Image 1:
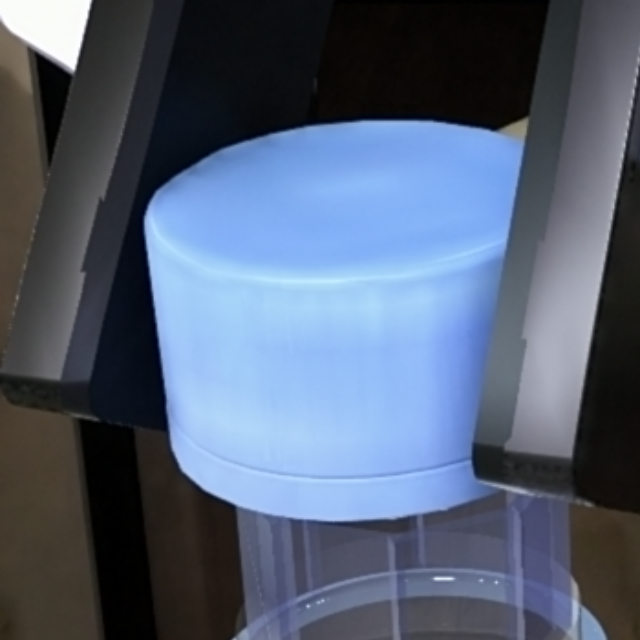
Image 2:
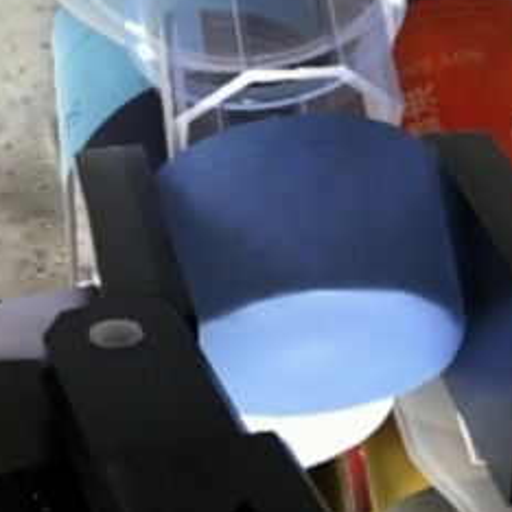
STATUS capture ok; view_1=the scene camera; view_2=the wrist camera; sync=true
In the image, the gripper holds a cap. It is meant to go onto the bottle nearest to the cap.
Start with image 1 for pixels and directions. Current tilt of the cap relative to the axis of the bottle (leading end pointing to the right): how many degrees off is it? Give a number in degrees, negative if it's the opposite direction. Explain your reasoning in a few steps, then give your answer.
Leading end at [384, 416]
10 mm back along its center line: [372, 296]
If it were straight, that would be at [376, 292]
The difference has a component of 4.5 px to the left
At about 14.17 px/mm, that's 4.5 / 14.17 = 0.3 mm
Its tail end leans asin(0.3 / 10) = 2° that way, so its leading end points to the right
Final answer: 2
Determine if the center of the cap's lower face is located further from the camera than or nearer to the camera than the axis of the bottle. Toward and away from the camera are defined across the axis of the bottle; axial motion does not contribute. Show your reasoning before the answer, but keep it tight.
Image 1: leading end at [384, 416], bottle at [403, 467]
Image 2: leading end at [287, 195], bottle at [284, 142]
Let g be the gap along the axis, d the offset away from image 1's camera, and s the offset to the right in image 1
s ≈ -1.2 mm
In image 1 it looks 3.9 mm out along the axis: 0.9 g + 0.43 d = 3.9
In image 2 it looks 5.4 mm out along the axis: 0.8 g - 0.58 d - 0.17 s = 5.4
Solving: g = 5.2 mm, d = -1.8 mm
Final answer: nearer
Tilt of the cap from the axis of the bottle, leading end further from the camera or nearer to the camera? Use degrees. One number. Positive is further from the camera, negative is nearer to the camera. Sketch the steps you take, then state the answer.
Leading end at [384, 416]
10 mm back along its center line: [372, 296]
If it were straight, that would be at [376, 292]
The difference has a component of 3.8 px nearer to the camera
At about 4.81 px/mm, that's 3.8 / 4.81 = 0.8 mm
Its tail end leans asin(0.8 / 10) = 5° that way, so its leading end points further from the camera
Final answer: 5
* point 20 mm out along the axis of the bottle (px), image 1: [388, 221]
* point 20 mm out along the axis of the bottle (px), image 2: [312, 306]
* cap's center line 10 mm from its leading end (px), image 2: [301, 281]
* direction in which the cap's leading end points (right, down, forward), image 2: [-0.05, -0.86, 0.51]
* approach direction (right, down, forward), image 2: [-0.04, -0.82, 0.58]
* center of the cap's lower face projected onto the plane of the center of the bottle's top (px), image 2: [281, 155]
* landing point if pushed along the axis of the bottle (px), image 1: [388, 479]
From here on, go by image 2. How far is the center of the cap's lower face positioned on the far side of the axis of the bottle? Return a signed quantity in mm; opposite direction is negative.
2.1
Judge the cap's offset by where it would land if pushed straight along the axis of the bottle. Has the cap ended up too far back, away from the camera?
Yes
